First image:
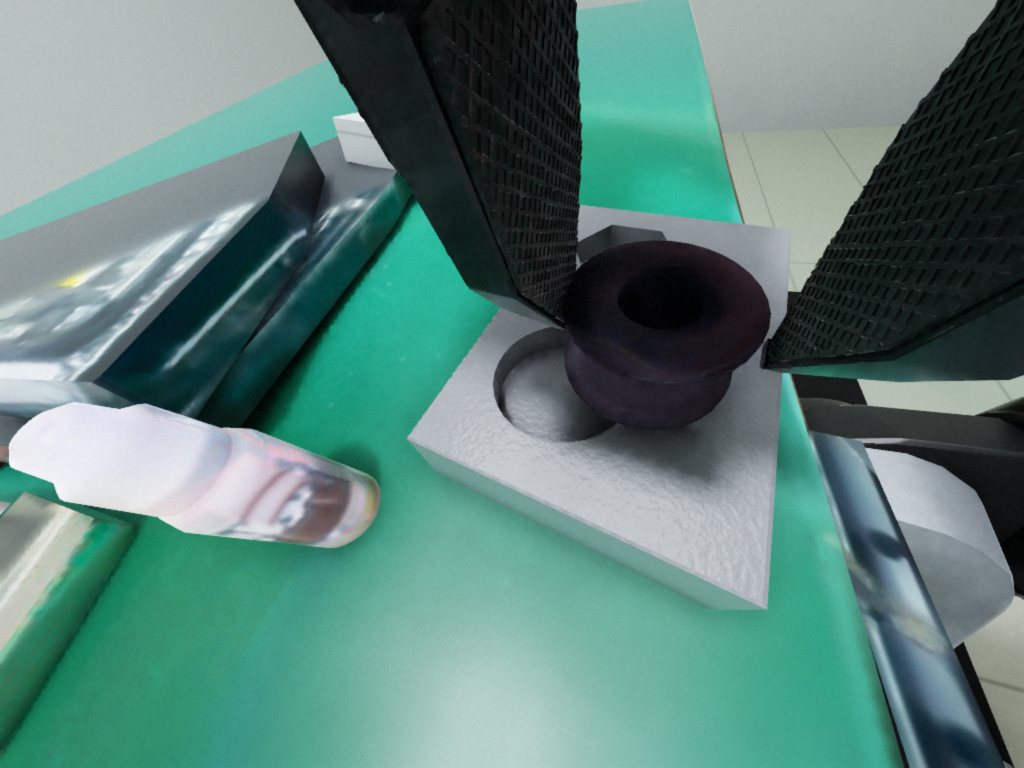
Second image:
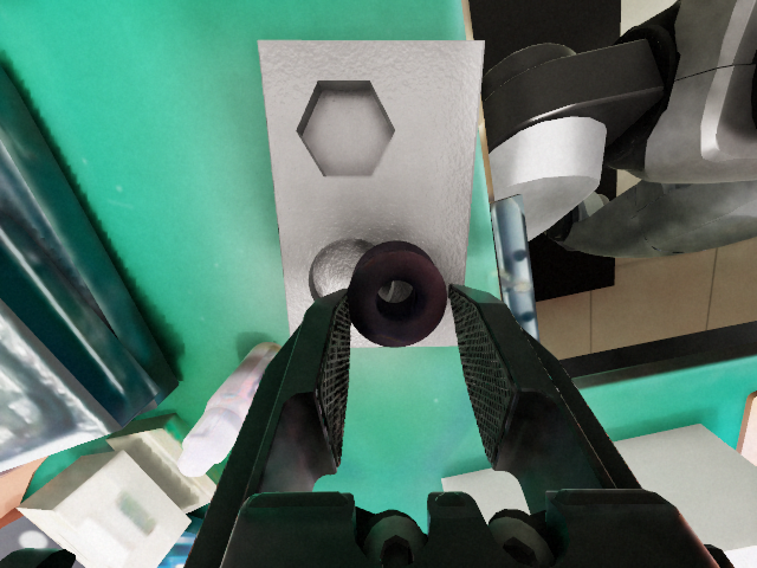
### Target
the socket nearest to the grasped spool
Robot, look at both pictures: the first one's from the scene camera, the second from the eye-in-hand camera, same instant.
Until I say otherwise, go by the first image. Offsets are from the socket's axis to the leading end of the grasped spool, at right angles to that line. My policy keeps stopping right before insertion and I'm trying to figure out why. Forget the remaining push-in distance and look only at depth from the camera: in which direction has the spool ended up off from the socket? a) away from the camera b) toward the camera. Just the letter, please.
b
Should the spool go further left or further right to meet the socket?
left
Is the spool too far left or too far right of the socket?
right
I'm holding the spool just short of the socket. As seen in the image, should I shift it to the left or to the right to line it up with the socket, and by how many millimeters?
To the left, 17.4 mm
